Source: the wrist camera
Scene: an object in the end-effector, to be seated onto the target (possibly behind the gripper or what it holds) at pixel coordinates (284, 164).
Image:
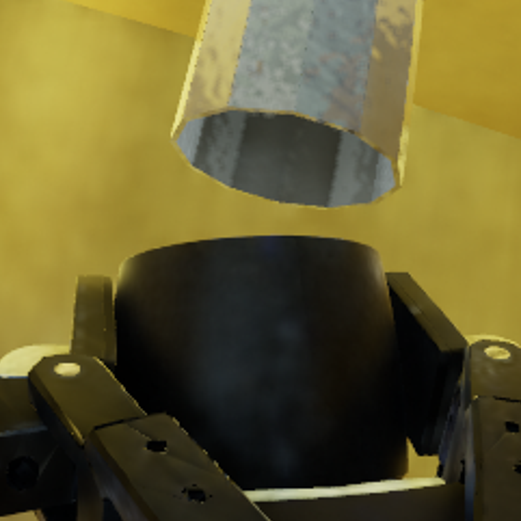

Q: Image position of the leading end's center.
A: [250, 262]
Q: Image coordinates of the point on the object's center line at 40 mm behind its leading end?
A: [254, 468]
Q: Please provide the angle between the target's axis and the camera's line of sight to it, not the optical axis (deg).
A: 67.1°
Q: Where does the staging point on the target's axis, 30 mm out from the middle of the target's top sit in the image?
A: [254, 301]
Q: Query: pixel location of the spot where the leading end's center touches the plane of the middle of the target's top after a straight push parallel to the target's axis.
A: [274, 152]
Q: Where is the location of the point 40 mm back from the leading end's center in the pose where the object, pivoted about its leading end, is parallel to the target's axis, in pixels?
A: [199, 463]
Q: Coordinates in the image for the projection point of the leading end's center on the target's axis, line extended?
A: [261, 272]
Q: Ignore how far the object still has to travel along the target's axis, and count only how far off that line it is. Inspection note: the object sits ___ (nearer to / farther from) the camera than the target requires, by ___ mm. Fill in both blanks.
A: Nearer to, 5.1 mm
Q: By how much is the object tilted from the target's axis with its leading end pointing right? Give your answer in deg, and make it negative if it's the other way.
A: -15.0
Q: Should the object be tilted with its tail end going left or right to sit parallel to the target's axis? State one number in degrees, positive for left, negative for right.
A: 15.0
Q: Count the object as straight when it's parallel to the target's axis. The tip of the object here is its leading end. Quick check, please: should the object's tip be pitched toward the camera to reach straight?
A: No
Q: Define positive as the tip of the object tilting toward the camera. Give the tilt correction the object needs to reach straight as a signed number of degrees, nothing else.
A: -5.1
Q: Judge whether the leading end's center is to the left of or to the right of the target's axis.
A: Left
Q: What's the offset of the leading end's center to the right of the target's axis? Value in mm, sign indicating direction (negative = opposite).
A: -2.6
